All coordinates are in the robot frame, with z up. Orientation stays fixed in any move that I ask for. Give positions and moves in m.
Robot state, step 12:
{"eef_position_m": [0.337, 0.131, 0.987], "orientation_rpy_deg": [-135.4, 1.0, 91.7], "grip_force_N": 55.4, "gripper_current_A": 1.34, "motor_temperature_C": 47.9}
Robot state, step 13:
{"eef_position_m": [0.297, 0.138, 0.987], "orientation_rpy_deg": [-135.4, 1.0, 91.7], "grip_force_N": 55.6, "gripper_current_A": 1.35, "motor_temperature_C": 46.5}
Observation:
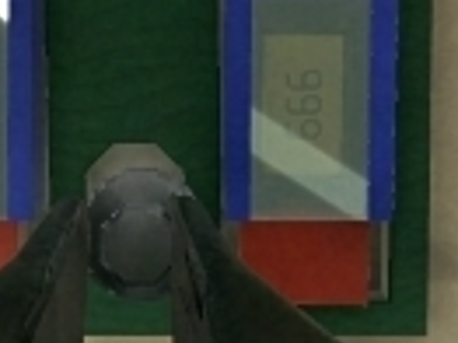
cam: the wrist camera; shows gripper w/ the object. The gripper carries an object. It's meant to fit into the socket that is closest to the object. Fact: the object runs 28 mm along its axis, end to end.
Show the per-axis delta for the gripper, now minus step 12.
[-0.040, 0.007, 0.000]
